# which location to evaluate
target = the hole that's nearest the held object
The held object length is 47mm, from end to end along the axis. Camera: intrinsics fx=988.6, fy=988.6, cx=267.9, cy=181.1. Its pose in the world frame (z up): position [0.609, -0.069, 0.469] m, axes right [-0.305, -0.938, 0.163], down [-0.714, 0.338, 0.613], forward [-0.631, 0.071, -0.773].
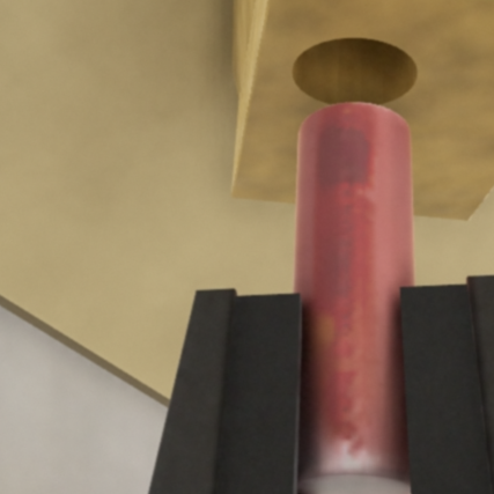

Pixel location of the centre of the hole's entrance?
(354, 74)

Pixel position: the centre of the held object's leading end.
(354, 127)

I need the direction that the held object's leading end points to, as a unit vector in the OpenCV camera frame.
[0.04, -0.86, 0.51]

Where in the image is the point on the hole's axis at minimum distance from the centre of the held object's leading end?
(353, 133)

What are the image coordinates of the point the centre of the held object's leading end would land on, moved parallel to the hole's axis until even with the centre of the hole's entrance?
(355, 68)

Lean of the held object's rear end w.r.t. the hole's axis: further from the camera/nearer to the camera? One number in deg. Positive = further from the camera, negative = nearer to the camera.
-5

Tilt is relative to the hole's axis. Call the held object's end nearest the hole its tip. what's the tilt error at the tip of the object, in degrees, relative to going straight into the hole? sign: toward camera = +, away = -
-5°

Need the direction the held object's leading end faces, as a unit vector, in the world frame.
[0.28, -0.30, -0.91]

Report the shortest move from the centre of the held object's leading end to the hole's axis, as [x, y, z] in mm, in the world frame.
[-1.5, 0.4, -0.7]

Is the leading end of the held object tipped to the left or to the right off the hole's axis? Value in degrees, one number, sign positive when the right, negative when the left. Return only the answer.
-1

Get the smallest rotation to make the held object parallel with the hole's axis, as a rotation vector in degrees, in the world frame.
[-2, -4, 1]

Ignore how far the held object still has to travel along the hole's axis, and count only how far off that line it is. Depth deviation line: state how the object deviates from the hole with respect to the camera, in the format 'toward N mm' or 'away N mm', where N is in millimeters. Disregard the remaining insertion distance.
toward 1.7 mm

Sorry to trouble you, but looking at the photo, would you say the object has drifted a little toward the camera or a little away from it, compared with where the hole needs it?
toward

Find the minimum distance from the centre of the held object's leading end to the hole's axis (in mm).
1.7 mm
